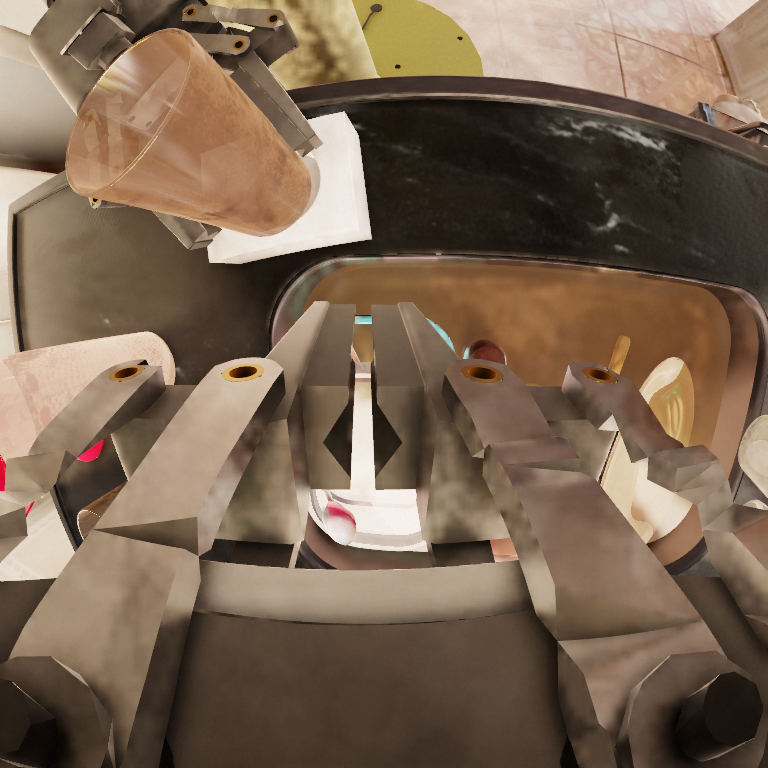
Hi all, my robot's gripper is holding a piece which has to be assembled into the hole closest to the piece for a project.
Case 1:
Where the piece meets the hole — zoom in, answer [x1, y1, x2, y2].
[10, 0, 380, 370]
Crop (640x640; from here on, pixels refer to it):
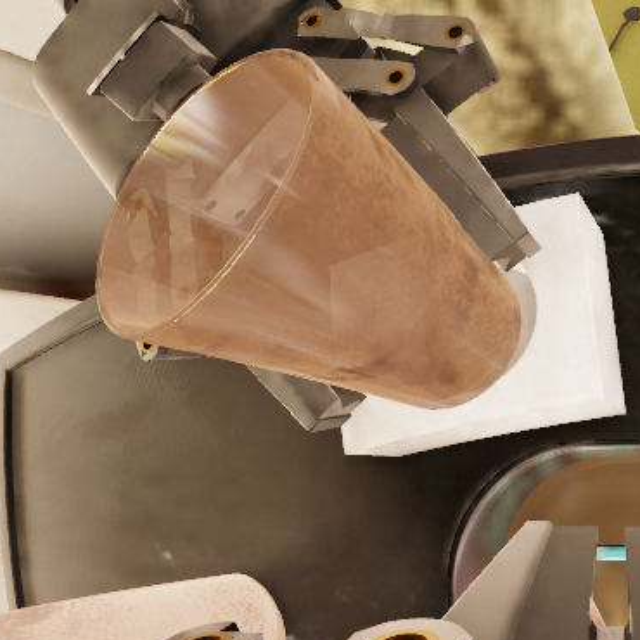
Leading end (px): x=452, y=337
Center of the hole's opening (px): x=461, y=318
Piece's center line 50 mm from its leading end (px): x=362, y=280
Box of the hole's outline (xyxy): [393, 246, 536, 394]
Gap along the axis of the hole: 20 mm
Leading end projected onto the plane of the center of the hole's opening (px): x=475, y=348

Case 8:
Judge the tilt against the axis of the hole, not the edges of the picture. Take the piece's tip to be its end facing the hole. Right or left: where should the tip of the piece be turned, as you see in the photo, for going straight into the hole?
left

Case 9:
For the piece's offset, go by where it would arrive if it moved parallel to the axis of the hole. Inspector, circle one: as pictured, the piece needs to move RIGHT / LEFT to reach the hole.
Left

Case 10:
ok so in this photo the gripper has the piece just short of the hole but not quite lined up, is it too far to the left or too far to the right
too far to the right

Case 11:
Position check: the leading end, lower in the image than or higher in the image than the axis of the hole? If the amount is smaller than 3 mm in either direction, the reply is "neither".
Lower

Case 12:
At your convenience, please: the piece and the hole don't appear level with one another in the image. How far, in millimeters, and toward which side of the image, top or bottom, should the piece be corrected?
Toward the top, 12 mm

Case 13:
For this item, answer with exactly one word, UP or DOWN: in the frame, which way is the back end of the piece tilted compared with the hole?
UP

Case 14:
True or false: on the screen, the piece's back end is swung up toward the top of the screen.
True
